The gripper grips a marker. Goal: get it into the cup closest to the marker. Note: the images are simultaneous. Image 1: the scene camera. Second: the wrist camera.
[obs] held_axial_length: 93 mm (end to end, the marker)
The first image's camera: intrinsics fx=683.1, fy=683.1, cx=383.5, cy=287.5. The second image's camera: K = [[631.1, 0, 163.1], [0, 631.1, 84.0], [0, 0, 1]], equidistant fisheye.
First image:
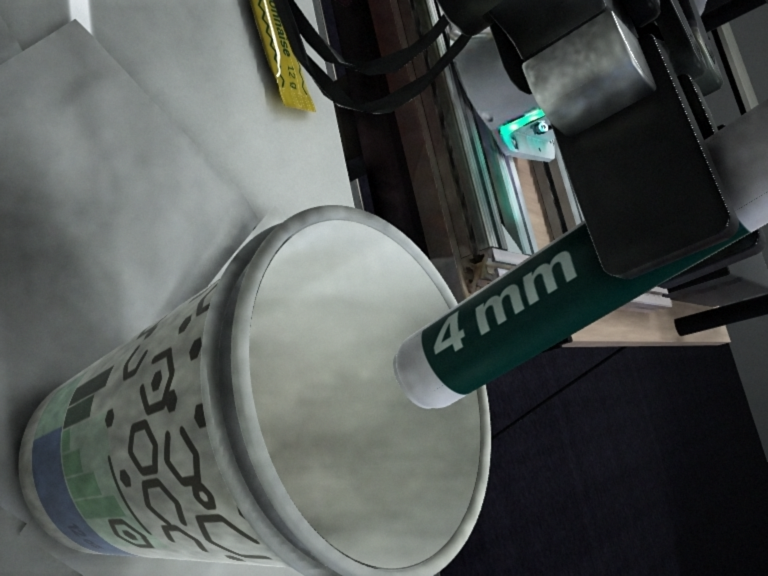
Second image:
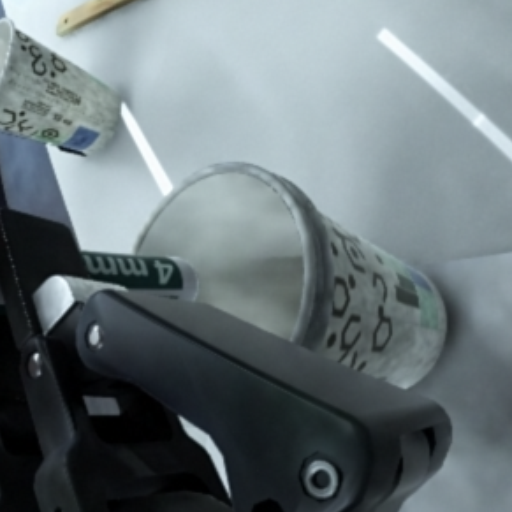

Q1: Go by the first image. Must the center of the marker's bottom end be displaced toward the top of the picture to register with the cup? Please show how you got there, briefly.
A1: Leading end at (415, 378), cup at (388, 382)
Gap along the axis ≈ 7.6 mm
Pushed straight in, it lands at (390, 386)
Its miss has a component of 3.8 px toward the bottom of the picture
Scale that way ≈ 4.27 px/mm
Offset = 3.8 / 4.27 = 0.9 mm
=> Yes

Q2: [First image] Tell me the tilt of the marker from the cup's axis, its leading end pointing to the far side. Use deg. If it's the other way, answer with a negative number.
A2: -2

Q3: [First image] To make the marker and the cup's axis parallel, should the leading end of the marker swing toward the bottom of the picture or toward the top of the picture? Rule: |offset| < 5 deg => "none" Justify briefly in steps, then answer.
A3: Leading end at (415, 378)
50 mm back along its center line: (602, 263)
If it were straight, that would be at (625, 319)
The difference has a component of 61.0 px toward the top of the picture
At about 5.27 px/mm, that's 61.0 / 5.27 = 11.6 mm
Its rear end leans asin(11.6 / 50) = 13° that way, so its leading end points toward the bottom of the picture
=> Up
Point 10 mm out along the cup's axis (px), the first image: (422, 372)
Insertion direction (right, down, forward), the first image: [-0.77, 0.30, 0.57]
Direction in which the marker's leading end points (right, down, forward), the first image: [-0.70, 0.51, 0.50]
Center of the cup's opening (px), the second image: (199, 290)
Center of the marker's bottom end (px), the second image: (181, 284)
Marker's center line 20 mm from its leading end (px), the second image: (138, 284)
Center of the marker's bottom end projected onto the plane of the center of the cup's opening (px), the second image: (198, 288)
